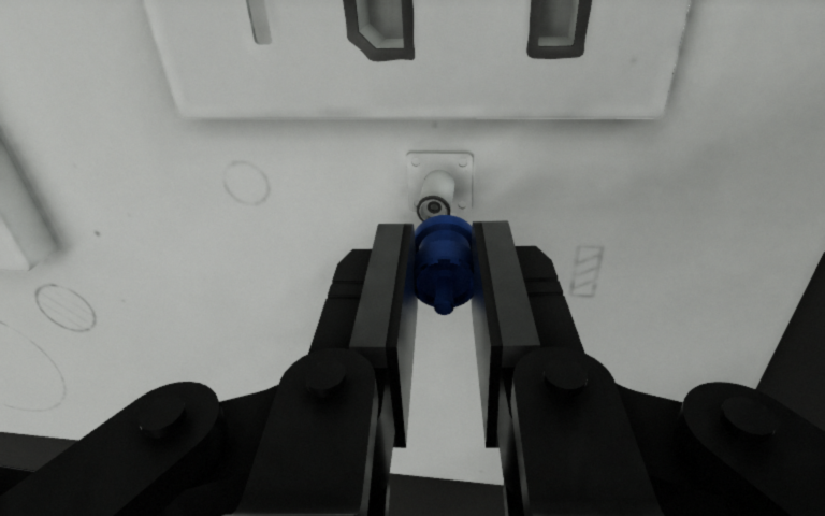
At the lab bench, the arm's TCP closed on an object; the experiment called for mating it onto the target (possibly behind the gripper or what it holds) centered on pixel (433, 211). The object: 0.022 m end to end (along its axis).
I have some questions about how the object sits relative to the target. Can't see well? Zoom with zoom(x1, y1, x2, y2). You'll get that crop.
zoom(330, 180, 520, 370)
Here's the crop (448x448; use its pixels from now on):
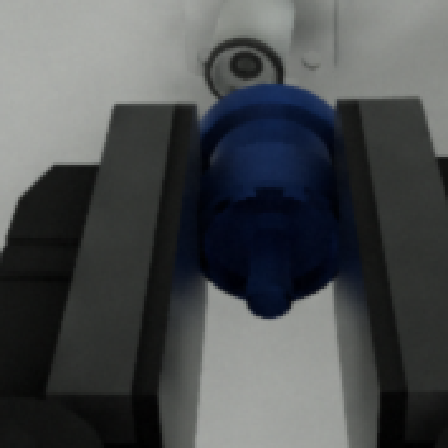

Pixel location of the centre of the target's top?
[243, 76]

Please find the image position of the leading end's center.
[270, 146]

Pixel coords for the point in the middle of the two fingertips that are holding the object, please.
[268, 239]

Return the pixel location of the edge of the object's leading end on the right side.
[346, 156]

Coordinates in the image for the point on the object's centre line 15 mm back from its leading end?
[271, 246]

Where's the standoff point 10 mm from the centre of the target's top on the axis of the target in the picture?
[232, 126]

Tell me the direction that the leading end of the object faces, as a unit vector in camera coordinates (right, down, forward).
[0.05, -0.59, 0.81]

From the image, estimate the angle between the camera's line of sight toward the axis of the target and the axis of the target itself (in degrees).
29.7

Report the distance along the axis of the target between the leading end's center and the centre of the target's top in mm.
12.9 mm

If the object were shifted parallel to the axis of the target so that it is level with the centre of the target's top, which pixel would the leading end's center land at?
[281, 79]

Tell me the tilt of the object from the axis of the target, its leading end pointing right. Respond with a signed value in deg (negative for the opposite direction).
-5.8

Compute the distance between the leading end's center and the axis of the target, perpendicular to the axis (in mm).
4.0
